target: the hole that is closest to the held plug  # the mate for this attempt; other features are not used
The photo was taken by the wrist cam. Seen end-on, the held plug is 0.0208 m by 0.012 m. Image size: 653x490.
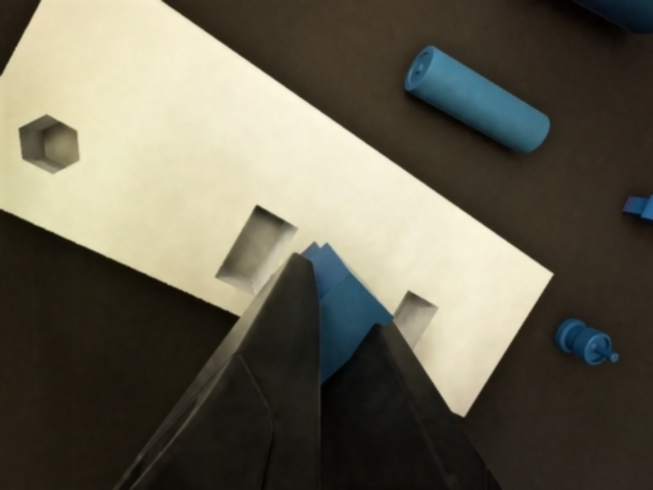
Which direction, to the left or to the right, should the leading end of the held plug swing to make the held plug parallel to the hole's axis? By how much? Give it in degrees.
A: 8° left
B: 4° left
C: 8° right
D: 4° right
B

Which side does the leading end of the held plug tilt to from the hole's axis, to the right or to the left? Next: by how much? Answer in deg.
4° right
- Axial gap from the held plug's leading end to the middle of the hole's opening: 20.2 mm

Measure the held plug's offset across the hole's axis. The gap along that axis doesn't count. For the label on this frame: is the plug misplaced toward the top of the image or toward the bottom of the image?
Bottom
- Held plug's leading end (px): [299, 278]
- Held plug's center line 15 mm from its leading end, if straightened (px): [317, 301]

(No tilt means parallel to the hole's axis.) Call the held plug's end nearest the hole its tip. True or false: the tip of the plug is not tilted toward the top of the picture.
False

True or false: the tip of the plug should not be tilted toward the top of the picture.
True
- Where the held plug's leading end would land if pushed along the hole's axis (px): [281, 255]
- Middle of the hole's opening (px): [257, 252]
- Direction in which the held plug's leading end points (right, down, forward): [-0.23, -0.30, 0.93]

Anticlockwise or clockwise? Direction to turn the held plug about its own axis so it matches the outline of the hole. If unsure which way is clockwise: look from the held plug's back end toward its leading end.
Anticlockwise
